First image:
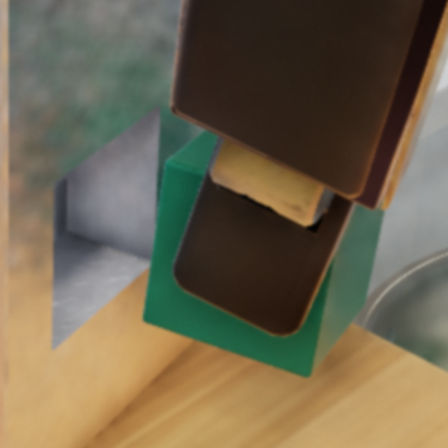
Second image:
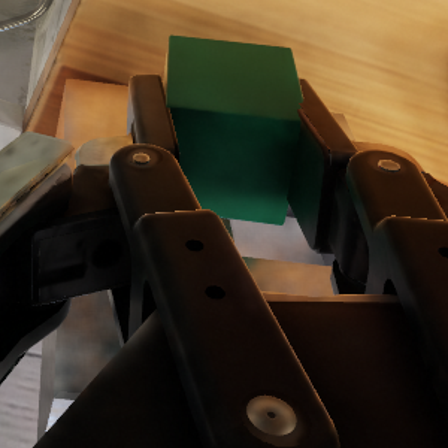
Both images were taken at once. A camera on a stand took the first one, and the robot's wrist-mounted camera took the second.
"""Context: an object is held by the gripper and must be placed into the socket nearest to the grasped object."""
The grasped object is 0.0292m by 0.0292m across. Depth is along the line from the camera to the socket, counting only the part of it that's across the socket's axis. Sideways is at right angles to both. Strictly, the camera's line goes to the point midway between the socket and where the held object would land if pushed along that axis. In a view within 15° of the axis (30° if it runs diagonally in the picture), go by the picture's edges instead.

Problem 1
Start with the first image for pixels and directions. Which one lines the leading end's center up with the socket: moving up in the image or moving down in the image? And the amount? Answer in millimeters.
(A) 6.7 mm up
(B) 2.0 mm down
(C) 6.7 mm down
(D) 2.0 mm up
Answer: C
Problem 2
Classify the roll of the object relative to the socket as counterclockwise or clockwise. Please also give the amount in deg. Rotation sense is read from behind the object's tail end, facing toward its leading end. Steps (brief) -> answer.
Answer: Across its leading end, its midline runs from [176, 287] to [200, 130]
Matched to the socket, that would run from [180, 282] to [196, 134]
So it's rolled about 7° clockwise
=> clockwise, 7°
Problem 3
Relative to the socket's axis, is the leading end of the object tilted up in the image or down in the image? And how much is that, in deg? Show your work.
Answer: Leading end at [188, 210]
20 mm back along its center line: [300, 246]
If it were straight, that would be at [296, 248]
The difference has a component of 3.5 px up in the image
At about 6.22 px/mm, that's 3.5 / 6.22 = 0.6 mm
Its tail end leans asin(0.6 / 20) = 2° that way, so its leading end points down in the image
=> down, 2°
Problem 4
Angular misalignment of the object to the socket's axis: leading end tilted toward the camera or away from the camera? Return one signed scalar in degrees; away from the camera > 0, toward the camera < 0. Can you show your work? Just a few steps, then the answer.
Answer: Leading end at [188, 210]
20 mm back along its center line: [300, 246]
If it were straight, that would be at [296, 248]
The difference has a component of 4.7 px away from the camera
At about 2.14 px/mm, that's 4.7 / 2.14 = 2.2 mm
Its tail end leans asin(2.2 / 20) = 6° that way, so its leading end points toward the camera
=> -6
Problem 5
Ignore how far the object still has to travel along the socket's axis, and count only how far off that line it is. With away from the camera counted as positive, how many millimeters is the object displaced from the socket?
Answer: 17.6 mm
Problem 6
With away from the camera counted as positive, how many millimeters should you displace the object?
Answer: -17.6 mm
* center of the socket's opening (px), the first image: [107, 226]
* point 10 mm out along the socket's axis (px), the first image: [161, 245]
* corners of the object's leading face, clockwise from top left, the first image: [164, 159], [233, 103], [209, 255], [140, 323]
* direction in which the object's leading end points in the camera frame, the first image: [-0.90, -0.28, 0.33]
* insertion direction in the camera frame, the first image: [-0.85, -0.29, 0.44]
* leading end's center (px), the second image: [215, 174]
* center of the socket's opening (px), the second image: [287, 211]
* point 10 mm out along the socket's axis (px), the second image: [300, 181]
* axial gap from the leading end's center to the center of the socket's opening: 4.5 mm
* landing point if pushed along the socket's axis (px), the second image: [210, 187]
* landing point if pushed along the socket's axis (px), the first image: [164, 202]
